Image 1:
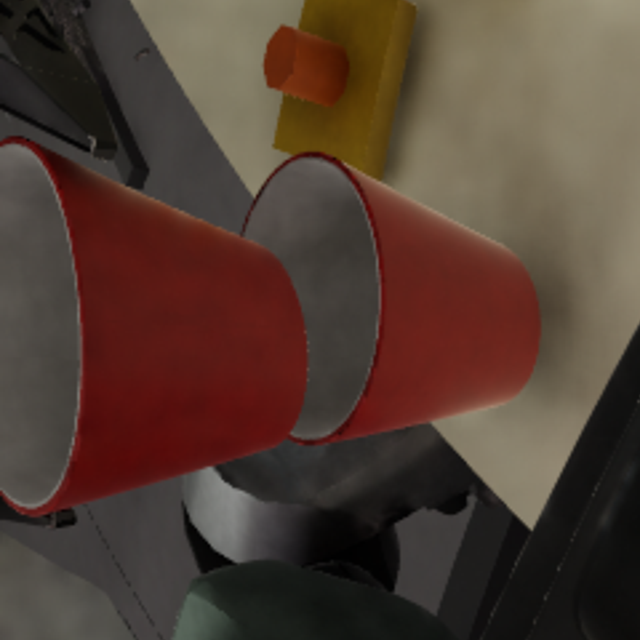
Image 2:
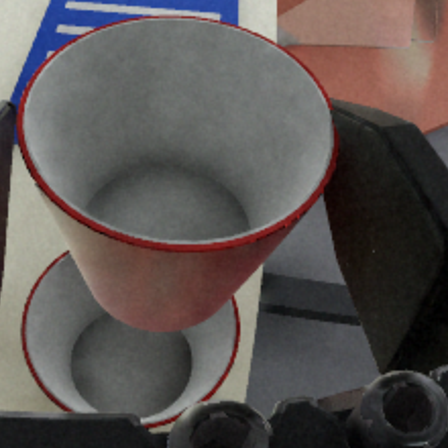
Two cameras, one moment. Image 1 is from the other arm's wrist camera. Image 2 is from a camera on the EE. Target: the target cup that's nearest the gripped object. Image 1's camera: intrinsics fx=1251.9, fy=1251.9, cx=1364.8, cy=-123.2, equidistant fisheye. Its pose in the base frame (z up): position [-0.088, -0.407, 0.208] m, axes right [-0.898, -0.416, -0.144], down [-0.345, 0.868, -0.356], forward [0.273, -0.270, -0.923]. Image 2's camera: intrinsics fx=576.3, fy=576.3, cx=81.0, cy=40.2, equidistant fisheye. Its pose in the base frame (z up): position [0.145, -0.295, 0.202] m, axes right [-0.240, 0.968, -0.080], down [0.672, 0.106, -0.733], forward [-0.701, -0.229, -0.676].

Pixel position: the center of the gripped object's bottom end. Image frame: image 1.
(251, 345)
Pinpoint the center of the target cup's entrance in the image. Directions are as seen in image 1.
(301, 297)
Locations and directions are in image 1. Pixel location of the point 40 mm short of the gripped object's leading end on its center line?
(61, 330)
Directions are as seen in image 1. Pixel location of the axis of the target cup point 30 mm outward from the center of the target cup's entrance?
(169, 272)
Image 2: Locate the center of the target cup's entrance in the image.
(130, 324)
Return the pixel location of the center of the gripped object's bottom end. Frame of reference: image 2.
(161, 263)
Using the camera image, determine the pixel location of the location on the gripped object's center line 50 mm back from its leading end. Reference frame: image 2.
(180, 109)
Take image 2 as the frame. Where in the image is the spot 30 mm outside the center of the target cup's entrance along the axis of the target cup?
(129, 276)
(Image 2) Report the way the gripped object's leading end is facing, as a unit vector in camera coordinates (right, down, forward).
[0.04, 0.79, 0.62]
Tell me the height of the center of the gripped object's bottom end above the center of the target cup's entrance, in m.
0.0157 m
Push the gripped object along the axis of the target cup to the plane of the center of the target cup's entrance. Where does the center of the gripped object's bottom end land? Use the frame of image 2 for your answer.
(159, 288)
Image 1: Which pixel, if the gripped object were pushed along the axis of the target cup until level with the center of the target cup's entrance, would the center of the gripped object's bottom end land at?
(319, 354)
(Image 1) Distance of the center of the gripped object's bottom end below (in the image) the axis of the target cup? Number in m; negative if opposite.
+0.0098
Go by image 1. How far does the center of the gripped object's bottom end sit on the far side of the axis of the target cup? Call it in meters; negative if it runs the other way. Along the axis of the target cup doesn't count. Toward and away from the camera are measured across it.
-0.0069
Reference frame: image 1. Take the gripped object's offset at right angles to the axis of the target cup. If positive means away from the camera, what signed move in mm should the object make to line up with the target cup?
+6.9 mm
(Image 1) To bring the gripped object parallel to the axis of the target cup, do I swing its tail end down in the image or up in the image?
Up
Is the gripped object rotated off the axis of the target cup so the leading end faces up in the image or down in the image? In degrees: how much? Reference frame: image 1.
Up, 3.4°
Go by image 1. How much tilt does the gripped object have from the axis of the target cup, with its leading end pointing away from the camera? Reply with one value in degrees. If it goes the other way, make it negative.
+3.8
